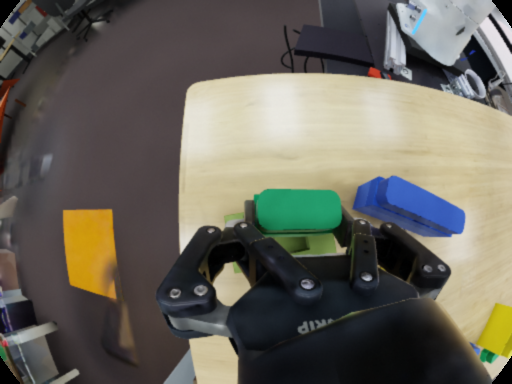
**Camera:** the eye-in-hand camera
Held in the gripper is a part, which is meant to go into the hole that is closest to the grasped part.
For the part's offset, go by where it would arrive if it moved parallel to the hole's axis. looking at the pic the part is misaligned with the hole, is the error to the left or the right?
to the right
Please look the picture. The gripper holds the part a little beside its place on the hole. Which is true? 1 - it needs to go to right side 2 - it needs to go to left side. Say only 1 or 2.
2
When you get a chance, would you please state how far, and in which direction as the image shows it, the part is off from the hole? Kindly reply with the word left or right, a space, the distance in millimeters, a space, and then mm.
right 10.6 mm
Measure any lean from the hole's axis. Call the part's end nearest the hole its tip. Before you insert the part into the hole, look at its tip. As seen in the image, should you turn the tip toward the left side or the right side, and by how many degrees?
The right side, 7 degrees
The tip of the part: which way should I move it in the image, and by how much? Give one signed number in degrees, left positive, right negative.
-7°
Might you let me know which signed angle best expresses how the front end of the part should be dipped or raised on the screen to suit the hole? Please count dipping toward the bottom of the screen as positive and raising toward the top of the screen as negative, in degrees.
-6°
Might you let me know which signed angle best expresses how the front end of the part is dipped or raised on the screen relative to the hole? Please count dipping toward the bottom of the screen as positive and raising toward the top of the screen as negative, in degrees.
+6°
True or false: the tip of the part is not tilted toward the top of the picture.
True
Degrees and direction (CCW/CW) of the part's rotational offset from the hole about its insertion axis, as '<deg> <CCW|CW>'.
11 CW
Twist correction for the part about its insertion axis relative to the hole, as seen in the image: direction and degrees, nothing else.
counterclockwise 11°
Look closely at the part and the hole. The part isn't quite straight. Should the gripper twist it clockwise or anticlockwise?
anticlockwise
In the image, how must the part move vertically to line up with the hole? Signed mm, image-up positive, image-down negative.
-18.5 mm
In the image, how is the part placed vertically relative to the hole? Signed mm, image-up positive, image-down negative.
+18.5 mm
